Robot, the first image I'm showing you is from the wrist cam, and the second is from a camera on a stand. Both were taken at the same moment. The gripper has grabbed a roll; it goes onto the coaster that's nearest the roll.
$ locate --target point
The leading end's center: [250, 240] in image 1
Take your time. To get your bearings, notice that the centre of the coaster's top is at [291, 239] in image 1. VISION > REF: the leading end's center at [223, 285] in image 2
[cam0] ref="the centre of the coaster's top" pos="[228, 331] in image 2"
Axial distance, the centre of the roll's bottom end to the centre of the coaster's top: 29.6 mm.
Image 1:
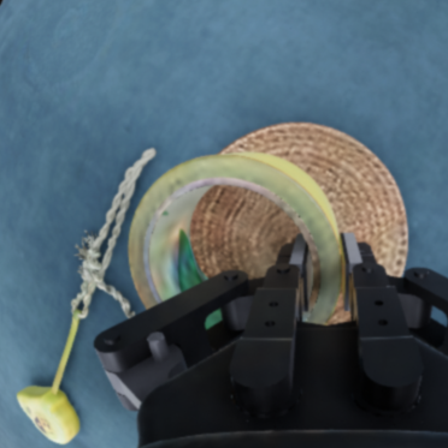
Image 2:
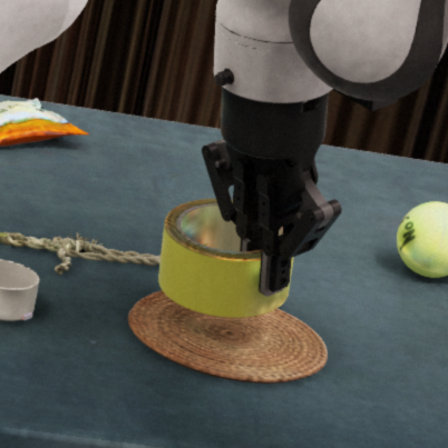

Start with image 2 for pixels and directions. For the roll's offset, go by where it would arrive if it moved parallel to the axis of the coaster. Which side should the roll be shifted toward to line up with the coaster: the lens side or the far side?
the lens side
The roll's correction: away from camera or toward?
Toward the camera.
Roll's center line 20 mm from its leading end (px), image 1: [242, 251]
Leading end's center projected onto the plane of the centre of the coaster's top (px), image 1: [261, 234]
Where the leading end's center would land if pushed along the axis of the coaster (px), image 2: [215, 319]
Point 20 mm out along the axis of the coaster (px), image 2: [233, 307]
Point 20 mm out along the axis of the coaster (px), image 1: [286, 244]
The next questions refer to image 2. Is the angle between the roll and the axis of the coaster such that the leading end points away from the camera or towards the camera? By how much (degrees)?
6.6 degrees away
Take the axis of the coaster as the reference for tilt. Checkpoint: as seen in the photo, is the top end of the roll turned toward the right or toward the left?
left
